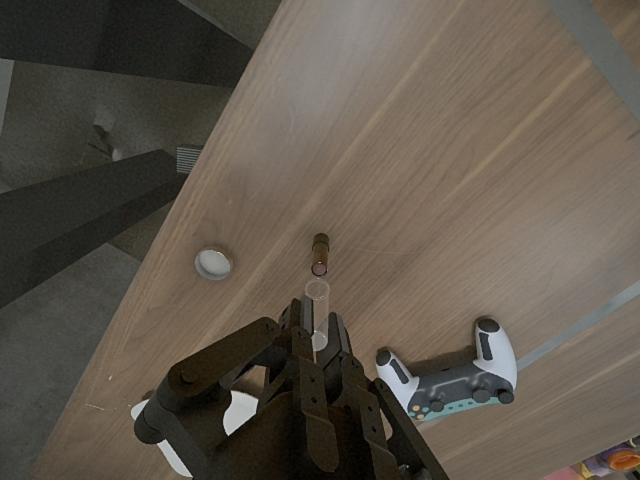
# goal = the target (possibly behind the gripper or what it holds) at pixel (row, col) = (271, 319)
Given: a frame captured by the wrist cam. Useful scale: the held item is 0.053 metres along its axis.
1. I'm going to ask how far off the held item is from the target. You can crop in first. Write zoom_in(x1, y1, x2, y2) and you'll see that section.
zoom_in(270, 210, 370, 310)
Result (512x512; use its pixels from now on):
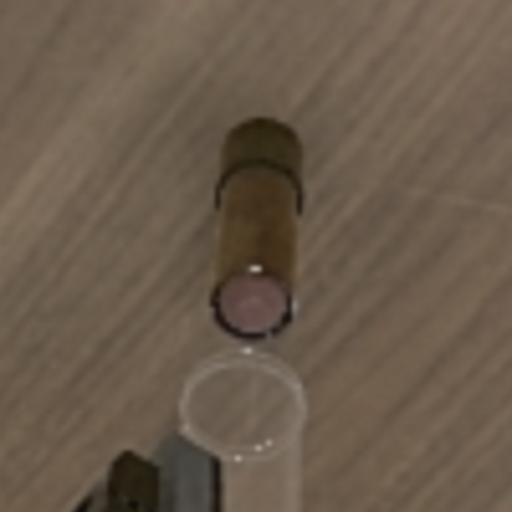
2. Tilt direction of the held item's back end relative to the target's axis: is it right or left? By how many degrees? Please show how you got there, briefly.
Leading end at (243, 400)
20 mm back along its center line: (236, 488)
If it were straight, that would be at (237, 487)
The difference has a component of 1.1 px left
At about 7.37 px/mm, that's 1.1 / 7.37 = 0.1 mm
Its back end leans asin(0.1 / 20) = 0° that way
Answer: 0°
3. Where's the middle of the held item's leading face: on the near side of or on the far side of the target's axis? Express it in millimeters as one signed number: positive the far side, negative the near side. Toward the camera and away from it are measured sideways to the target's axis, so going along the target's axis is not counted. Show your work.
Leading end at (243, 400), target at (251, 315)
Gap along the axis ≈ 33.8 mm
Pushed straight on, it lands at (252, 280)
Its miss has a component of 34.9 px to the near side
Scale that way ≈ 5.0 px/mm
Offset = 34.9 / 5.0 = 7.0 mm
Answer: -7.0
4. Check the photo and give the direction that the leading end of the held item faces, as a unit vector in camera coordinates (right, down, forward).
[0.04, -0.45, 0.89]
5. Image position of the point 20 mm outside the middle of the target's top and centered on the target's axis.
(246, 384)
